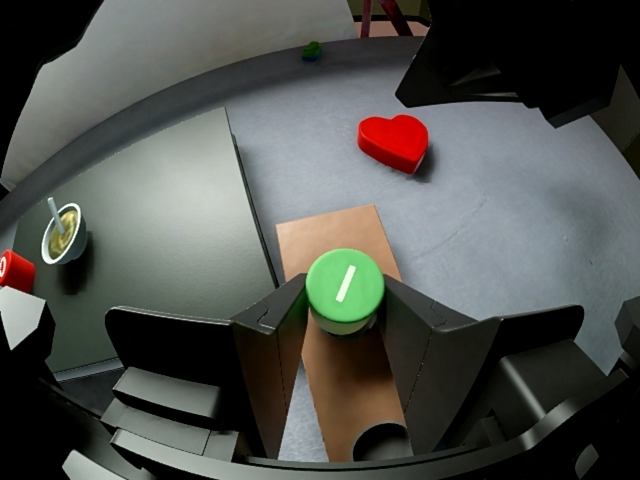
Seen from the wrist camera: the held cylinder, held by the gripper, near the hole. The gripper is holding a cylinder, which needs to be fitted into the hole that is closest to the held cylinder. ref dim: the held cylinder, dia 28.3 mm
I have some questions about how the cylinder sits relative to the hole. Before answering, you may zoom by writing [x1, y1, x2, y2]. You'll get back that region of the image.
[270, 240, 400, 370]
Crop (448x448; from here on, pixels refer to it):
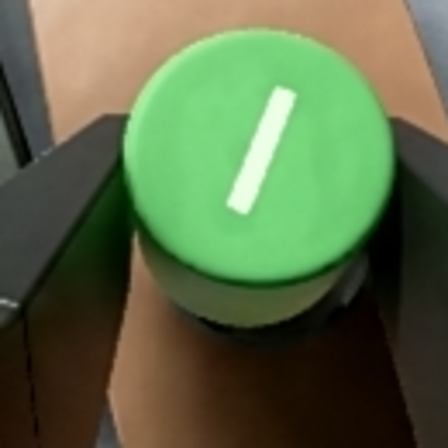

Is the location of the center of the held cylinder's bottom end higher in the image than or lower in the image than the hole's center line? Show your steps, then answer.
Bottom at [244, 220], hole at [265, 233]
Gap along the axis ≈ 3.3 mm
Pushed straight in, it lands at [243, 226]
Its miss has a component of 7.7 px up in the image
Scale that way ≈ 7.25 px/mm
Offset = 7.7 / 7.25 = 1.1 mm
Final answer: Higher

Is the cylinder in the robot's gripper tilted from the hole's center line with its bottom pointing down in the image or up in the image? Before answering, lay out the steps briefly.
Bottom at [244, 220]
20 mm back along its center line: [256, 174]
If it were straight, that would be at [255, 182]
The difference has a component of 8.2 px up in the image
At about 8.75 px/mm, that's 8.2 / 8.75 = 0.9 mm
Its tail end leans asin(0.9 / 20) = 3° that way, so its bottom points down in the image
Final answer: Down
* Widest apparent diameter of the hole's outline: 216 px
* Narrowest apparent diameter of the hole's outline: 209 px
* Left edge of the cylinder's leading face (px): [135, 221]
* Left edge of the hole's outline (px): [156, 234]
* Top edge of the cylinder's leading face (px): [241, 120]
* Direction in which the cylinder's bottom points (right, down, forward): [0.01, 0.48, 0.88]
